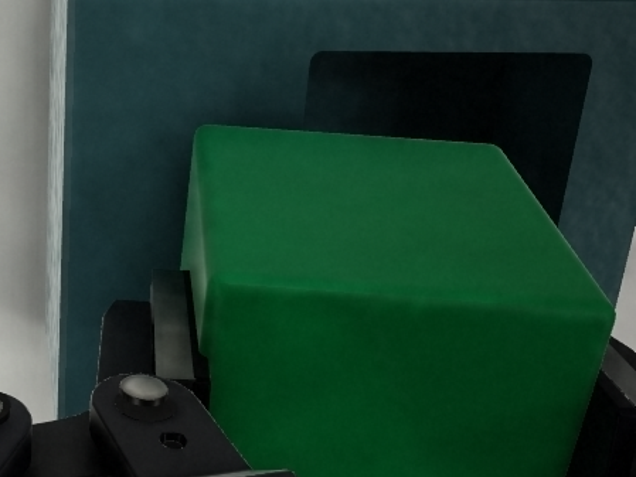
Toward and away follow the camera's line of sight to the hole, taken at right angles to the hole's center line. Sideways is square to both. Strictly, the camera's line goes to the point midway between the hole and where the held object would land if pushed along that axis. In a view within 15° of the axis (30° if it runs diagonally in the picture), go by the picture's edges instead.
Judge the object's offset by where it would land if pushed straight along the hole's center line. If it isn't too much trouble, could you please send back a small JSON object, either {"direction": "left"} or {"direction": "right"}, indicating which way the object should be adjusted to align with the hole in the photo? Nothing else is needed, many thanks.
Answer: {"direction": "right"}

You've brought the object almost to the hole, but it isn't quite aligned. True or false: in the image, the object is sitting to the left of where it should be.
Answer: True

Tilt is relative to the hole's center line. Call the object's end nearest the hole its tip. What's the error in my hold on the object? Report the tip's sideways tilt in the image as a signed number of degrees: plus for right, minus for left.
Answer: 9°

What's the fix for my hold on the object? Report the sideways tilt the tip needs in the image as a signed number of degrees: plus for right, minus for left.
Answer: -9°
